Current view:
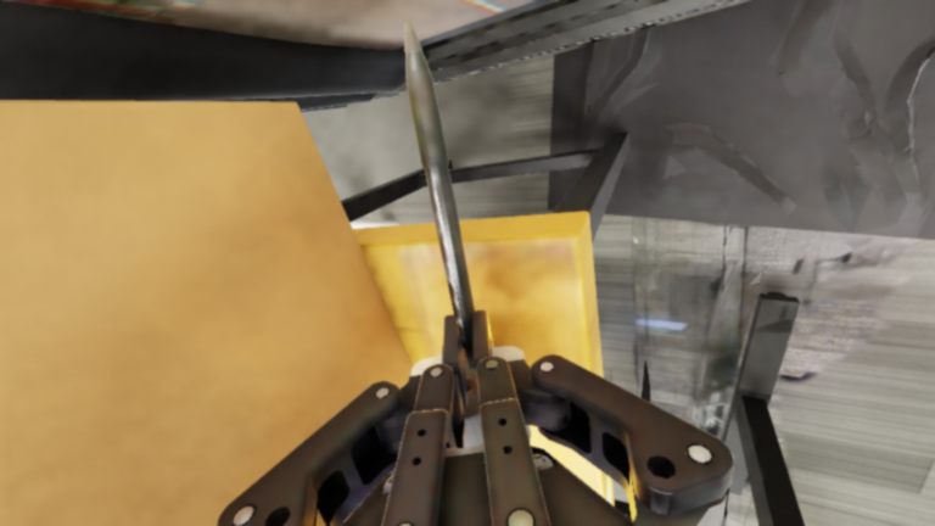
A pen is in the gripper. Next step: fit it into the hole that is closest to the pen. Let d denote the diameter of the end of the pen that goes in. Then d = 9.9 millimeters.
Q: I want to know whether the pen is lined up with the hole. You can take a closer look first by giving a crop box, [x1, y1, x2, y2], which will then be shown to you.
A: [410, 290, 540, 420]
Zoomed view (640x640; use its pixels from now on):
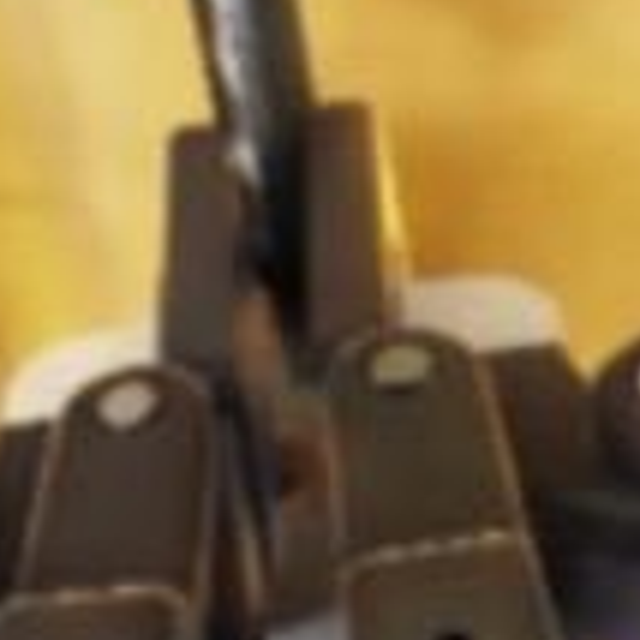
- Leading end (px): (317, 370)
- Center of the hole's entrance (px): (265, 472)
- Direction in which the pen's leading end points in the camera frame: [0.17, 0.93, 0.33]
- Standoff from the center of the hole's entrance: 11.3 mm
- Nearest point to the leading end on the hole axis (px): (228, 379)
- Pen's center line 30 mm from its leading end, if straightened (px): (215, 101)
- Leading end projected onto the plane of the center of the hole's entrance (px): (353, 465)
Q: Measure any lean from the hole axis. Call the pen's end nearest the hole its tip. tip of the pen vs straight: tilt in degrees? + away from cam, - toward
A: +4°
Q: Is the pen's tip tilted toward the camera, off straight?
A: No.
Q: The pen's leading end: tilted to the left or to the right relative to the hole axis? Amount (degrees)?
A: Left, 8°
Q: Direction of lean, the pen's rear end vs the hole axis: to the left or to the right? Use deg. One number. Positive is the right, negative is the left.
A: 8
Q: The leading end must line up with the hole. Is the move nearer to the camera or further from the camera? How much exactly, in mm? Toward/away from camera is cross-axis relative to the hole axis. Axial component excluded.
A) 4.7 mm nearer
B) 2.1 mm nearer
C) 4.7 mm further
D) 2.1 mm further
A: C
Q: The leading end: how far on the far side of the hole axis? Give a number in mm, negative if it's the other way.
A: -4.7
